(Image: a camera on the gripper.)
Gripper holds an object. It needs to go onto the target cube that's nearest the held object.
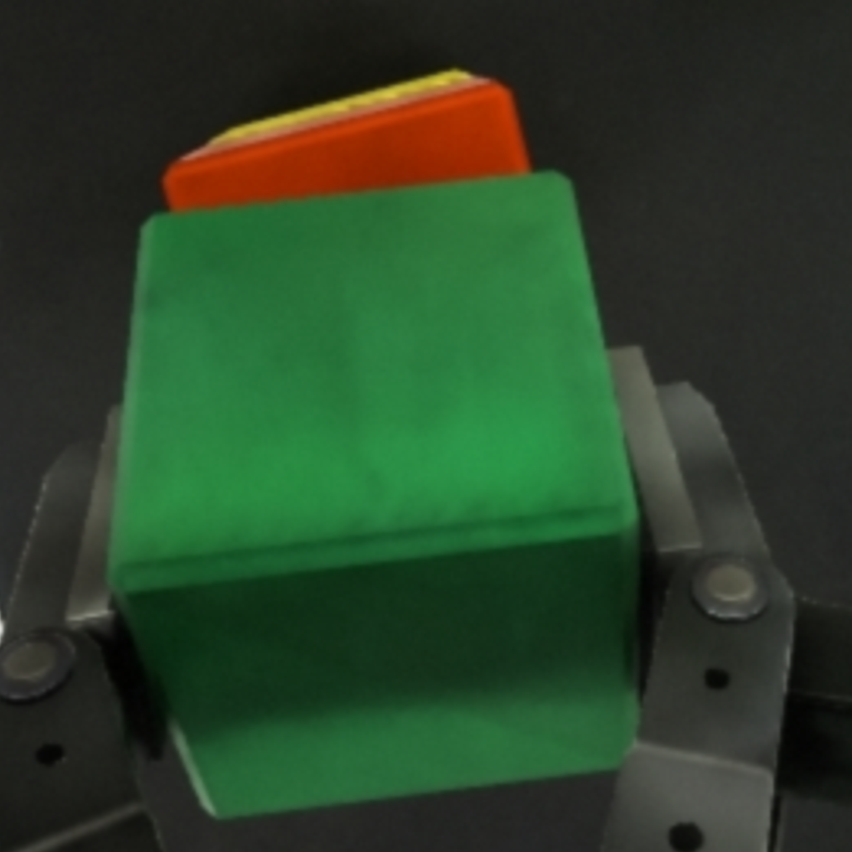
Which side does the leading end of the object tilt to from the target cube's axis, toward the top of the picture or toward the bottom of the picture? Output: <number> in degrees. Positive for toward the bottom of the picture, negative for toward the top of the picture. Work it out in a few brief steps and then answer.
Leading end at (379, 324)
30 mm back along its center line: (390, 524)
If it were straight, that would be at (379, 375)
The difference has a component of 164.5 px toward the bottom of the picture
At about 9.02 px/mm, that's 164.5 / 9.02 = 18.2 mm
Its rear end leans asin(18.2 / 30) = 37° that way, so its leading end points toward the top of the picture
Answer: -37
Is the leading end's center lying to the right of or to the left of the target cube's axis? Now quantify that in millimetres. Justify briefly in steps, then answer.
Leading end at (379, 324), target cube at (379, 295)
Gap along the axis ≈ 20.2 mm
Pushed straight on, it lands at (379, 298)
Its miss has a component of 0.2 px to the left
Scale that way ≈ 7.22 px/mm
Offset = 0.2 / 7.22 = 0.0 mm
Answer: 0.0 mm
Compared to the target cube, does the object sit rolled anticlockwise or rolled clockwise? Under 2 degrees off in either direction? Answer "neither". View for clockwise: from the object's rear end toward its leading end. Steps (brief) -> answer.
Across its leading end, its midline runs from (183, 346) to (572, 302)
Matched to the target cube, that would run from (190, 363) to (570, 285)
So it's rolled about 7° clockwise
Answer: clockwise
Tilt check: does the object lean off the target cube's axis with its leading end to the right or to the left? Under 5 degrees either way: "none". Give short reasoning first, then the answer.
Leading end at (379, 324)
30 mm back along its center line: (390, 524)
If it were straight, that would be at (379, 375)
The difference has a component of 9.9 px to the right
At about 9.2 px/mm, that's 9.9 / 9.2 = 1.1 mm
Its rear end leans asin(1.1 / 30) = 2° that way, so its leading end points to the left
Answer: none
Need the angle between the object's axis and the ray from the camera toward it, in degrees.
48
